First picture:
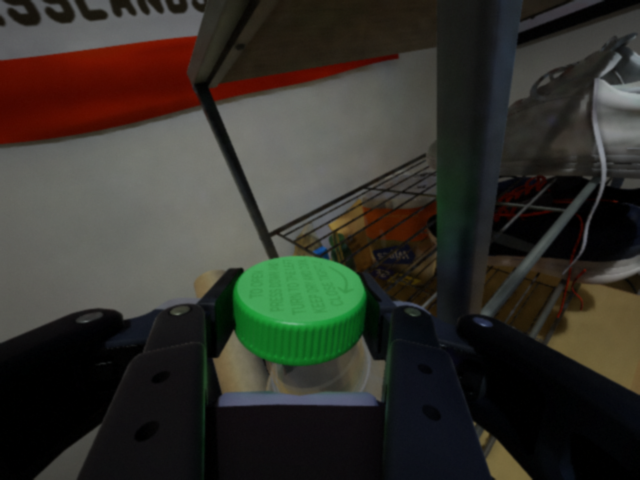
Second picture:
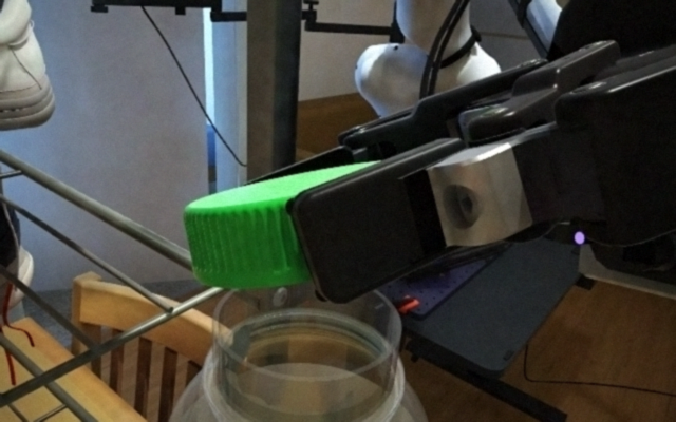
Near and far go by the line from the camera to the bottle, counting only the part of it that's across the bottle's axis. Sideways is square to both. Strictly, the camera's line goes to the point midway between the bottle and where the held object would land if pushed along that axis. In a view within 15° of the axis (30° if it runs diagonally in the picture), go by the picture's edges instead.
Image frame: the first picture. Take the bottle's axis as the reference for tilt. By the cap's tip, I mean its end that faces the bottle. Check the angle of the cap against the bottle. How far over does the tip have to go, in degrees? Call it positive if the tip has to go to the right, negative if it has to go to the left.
+20°
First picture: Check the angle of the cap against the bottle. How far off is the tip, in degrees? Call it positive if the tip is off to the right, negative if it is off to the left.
-20°
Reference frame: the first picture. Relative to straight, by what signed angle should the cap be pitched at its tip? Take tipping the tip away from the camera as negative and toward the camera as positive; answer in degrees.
-3°
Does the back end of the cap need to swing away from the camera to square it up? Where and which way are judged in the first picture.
No
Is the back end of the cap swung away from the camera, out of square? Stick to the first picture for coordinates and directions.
Yes
